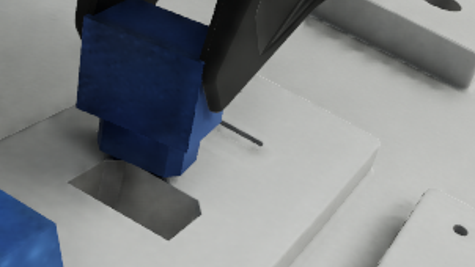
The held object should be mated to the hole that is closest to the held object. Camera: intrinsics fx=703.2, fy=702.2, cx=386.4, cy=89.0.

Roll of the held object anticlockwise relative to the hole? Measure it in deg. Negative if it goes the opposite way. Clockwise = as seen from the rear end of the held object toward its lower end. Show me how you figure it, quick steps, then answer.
Across its lower end, its midline runs from x=103, y=136 to x=185, y=171
Matched to the hole, that would run from x=106, y=134 to x=183, y=173
So it's rolled about 5° anticlockwise
Answer: 5
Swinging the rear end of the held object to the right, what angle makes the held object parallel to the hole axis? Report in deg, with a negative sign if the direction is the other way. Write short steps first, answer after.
Lower end at x=144, y=153
20 mm back along its center line: x=158, y=57
If it were straight, that would be at x=166, y=58
The difference has a component of 8.0 px to the left
At about 6.34 px/mm, that's 8.0 / 6.34 = 1.3 mm
Its rear end leans asin(1.3 / 20) = 4° that way, so its lower end points to the right
Answer: 4
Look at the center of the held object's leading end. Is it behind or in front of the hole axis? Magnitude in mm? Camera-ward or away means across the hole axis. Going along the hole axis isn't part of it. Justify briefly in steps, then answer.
Lower end at x=144, y=153, hole at x=140, y=194
Gap along the axis ≈ 1.6 mm
Pushed straight in, it lands at x=142, y=160
Its miss has a component of 33.7 px away from the viewer
Scale that way ≈ 3.63 px/mm
Offset = 33.7 / 3.63 = 9.3 mm
Answer: 9.3 mm behind
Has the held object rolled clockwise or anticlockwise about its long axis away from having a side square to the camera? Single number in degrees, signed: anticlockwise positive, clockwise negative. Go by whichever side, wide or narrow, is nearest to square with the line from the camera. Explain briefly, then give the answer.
Across its lower end, its midline runs from x=103, y=136 to x=185, y=171
Square to the camera, that would run from x=94, y=148 to x=191, y=158
So it's rolled about 27° clockwise
Answer: -27
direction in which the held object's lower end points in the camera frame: [-0.28, 0.84, 0.47]
